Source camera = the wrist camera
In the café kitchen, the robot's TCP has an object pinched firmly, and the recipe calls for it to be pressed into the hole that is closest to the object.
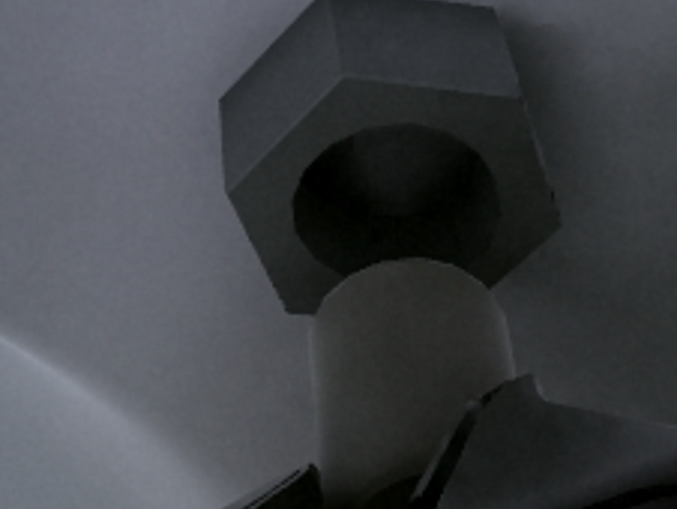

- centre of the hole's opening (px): (399, 210)
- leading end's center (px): (408, 327)
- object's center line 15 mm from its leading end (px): (424, 417)
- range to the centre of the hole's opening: 19.3 cm
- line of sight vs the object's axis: 44°
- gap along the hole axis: 7.2 mm
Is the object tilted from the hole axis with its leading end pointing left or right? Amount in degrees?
0°
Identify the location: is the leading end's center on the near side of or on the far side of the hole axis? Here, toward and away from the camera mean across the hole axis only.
far side
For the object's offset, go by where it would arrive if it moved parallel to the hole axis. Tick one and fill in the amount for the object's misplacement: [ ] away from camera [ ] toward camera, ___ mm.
Away from camera, 12.2 mm
